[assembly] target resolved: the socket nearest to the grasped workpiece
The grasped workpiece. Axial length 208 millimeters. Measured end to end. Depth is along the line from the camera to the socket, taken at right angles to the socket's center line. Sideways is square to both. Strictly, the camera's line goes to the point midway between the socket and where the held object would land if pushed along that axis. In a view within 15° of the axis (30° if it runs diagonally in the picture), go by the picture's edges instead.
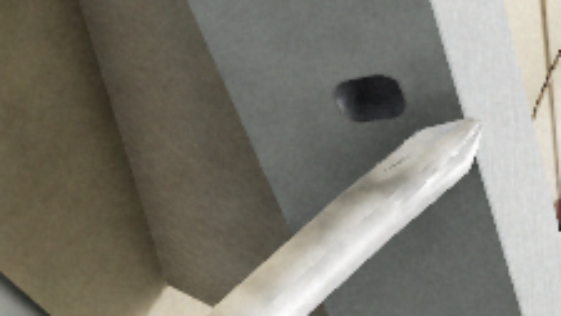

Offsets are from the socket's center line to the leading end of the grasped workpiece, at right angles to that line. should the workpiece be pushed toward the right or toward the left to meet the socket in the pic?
toward the left
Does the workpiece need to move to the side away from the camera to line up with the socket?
Yes
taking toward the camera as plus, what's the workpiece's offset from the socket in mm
+2.0 mm
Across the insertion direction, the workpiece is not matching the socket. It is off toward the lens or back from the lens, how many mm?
Toward the lens, 2.0 mm.
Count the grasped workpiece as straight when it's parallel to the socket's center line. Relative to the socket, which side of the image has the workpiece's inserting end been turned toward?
Right
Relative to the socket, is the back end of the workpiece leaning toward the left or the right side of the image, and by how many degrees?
Toward the left side, 26.5 degrees
